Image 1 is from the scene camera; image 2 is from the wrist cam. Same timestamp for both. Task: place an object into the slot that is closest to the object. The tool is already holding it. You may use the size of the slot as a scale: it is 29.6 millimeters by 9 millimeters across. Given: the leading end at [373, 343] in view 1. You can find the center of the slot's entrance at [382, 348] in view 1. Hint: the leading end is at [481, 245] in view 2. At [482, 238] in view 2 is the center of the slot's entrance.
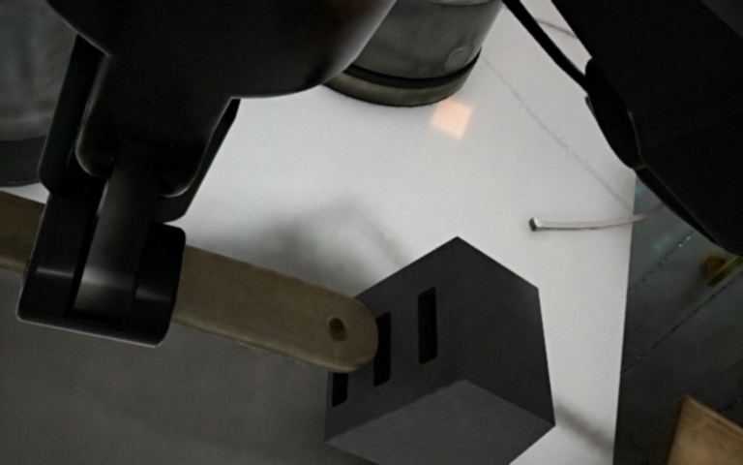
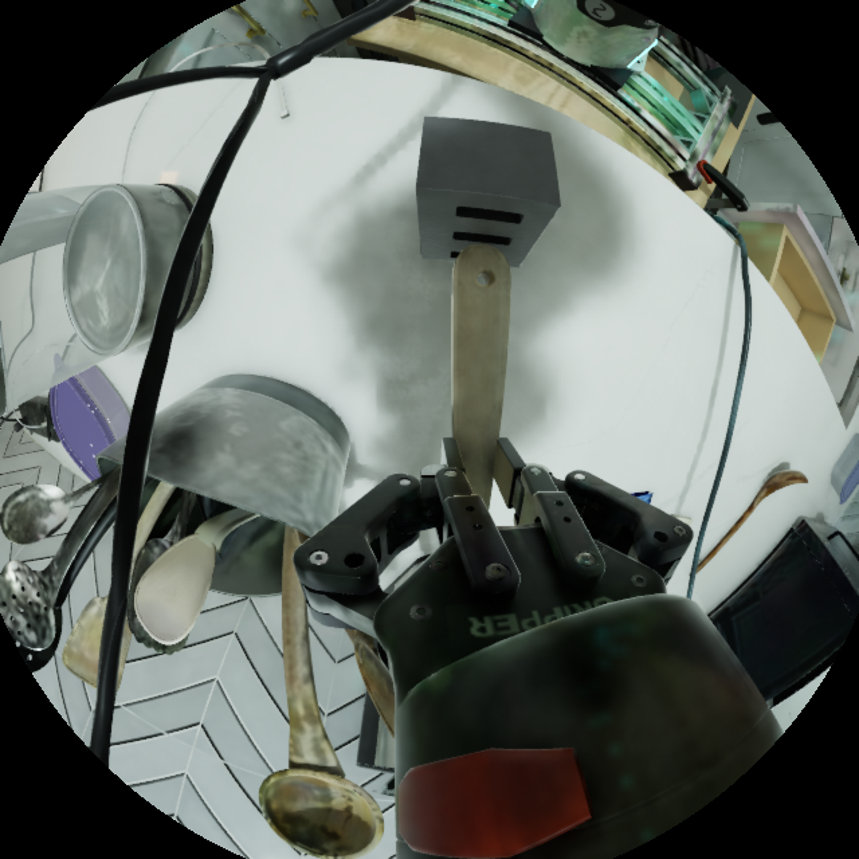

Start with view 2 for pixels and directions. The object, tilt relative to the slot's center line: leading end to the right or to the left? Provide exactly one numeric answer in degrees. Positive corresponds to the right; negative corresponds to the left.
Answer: -1
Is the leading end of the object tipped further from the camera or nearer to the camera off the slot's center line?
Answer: nearer
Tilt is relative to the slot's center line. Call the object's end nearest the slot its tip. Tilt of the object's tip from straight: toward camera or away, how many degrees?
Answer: Toward, 11°
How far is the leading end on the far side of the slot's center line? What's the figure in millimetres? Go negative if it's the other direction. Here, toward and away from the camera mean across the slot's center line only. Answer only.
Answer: 0
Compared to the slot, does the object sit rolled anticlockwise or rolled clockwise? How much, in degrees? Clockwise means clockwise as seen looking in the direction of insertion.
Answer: clockwise, 4°
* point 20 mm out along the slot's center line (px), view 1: [342, 328]
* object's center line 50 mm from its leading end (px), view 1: [251, 306]
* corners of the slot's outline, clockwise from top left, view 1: [374, 319], [390, 310], [390, 379], [373, 388]
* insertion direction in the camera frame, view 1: [0.73, 0.44, 0.53]
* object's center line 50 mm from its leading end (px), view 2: [480, 342]
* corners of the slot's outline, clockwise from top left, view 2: [453, 231], [512, 238], [509, 245], [452, 239]
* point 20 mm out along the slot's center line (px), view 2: [481, 272]
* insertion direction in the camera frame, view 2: [0.06, -0.99, -0.09]
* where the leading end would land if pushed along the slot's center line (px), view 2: [482, 237]
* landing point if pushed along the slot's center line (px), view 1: [382, 347]
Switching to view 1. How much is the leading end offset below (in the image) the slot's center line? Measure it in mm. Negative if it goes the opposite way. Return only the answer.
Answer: 0
